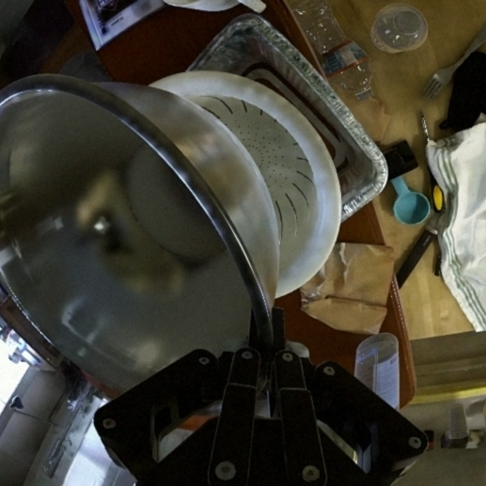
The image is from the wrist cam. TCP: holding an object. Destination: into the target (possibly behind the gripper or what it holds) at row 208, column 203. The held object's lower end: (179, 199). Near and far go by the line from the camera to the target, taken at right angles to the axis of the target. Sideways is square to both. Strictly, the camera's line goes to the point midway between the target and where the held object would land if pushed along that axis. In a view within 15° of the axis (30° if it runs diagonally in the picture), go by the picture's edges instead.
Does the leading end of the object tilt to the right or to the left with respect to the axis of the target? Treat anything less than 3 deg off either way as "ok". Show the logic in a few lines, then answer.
Leading end at (179, 199)
50 mm back along its center line: (148, 225)
If it were straight, that would be at (151, 229)
The difference has a component of 4.3 px to the left
At about 1.21 px/mm, that's 4.3 / 1.21 = 3.6 mm
Its back end leans asin(3.6 / 50) = 4° that way, so its leading end points to the right
=> Right
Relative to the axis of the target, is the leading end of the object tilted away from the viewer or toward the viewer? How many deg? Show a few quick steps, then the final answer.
Leading end at (179, 199)
50 mm back along its center line: (148, 225)
If it were straight, that would be at (151, 229)
The difference has a component of 0.5 px toward the viewer
At about 0.85 px/mm, that's 0.5 / 0.85 = 0.6 mm
Its back end leans asin(0.6 / 50) = 1° that way, so its leading end points away from the viewer
=> 1 deg away
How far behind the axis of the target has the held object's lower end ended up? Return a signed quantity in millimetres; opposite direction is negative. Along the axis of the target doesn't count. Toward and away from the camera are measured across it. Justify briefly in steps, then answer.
Leading end at (179, 199), target at (203, 208)
Gap along the axis ≈ 22.2 mm
Pushed straight in, it lands at (190, 189)
Its miss has a component of 5.0 px toward the viewer
Scale that way ≈ 0.81 px/mm
Offset = 5.0 / 0.81 = 6.2 mm
=> -6.2
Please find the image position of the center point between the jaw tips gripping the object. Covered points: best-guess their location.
(265, 320)
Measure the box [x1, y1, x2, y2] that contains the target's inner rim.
[105, 81, 330, 299]
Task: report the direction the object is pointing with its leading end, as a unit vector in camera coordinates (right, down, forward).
[0.26, -0.65, 0.72]
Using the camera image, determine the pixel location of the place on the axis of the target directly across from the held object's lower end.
(193, 219)
